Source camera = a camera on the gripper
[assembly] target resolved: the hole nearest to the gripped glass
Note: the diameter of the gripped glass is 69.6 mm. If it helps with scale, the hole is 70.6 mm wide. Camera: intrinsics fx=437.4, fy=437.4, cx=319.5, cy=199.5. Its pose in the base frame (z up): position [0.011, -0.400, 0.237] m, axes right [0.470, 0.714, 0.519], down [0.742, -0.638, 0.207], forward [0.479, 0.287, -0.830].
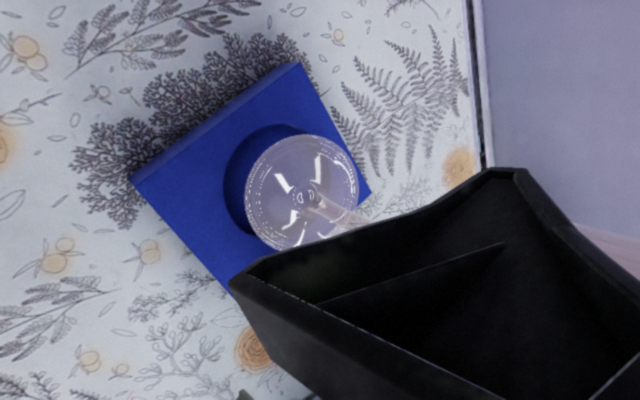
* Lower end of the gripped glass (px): (303, 195)
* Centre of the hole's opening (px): (280, 184)
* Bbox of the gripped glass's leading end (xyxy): [243, 134, 356, 252]
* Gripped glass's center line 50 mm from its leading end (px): (340, 216)
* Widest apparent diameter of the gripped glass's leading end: 121 px
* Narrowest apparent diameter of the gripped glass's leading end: 110 px
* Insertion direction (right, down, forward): [-0.52, -0.21, 0.83]
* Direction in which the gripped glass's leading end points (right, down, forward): [-0.39, -0.22, 0.90]
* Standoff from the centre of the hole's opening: 14.6 mm
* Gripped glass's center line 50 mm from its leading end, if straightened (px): (354, 215)
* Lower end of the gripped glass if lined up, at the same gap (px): (292, 188)
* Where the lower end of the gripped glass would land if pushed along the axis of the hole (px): (291, 190)
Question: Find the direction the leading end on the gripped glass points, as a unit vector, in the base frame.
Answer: [0.09, 0.12, -0.99]
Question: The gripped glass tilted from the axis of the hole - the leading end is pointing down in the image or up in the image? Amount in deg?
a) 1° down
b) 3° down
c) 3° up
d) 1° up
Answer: c
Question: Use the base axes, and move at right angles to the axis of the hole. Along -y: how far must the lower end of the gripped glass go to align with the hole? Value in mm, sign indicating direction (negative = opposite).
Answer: 3.6
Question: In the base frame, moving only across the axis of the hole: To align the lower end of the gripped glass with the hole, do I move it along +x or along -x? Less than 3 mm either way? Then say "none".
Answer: -x
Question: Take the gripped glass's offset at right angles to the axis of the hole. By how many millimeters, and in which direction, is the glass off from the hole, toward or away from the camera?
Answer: 8.7 mm away from the camera
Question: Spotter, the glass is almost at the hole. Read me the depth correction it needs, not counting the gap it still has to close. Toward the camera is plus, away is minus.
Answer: +8.7 mm
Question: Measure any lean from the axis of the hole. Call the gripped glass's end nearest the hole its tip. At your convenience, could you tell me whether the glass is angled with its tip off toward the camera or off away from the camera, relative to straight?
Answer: Away
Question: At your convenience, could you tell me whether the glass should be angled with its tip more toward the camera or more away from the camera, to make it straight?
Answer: Toward
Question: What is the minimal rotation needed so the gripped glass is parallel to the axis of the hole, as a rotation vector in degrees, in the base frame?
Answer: [-7, 5, 0]
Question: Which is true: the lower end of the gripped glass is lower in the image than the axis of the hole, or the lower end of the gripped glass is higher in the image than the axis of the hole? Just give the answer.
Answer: Lower
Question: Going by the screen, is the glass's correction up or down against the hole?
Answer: The correction is up on the screen.
